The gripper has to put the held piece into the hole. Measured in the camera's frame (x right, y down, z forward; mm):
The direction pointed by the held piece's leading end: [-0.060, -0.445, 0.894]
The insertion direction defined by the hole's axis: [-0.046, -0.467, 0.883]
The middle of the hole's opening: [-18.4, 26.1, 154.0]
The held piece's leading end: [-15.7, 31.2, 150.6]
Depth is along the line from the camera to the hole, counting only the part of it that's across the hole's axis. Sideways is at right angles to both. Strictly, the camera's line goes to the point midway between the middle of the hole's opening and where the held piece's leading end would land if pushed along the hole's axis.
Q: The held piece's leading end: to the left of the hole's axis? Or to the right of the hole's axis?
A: Right
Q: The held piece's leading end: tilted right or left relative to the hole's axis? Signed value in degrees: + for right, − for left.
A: -1
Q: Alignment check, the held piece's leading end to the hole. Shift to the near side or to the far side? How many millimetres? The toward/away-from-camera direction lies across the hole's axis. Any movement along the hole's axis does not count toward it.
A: 3 mm to the near side
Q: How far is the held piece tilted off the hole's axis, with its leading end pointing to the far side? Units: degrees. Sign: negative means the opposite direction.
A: 1
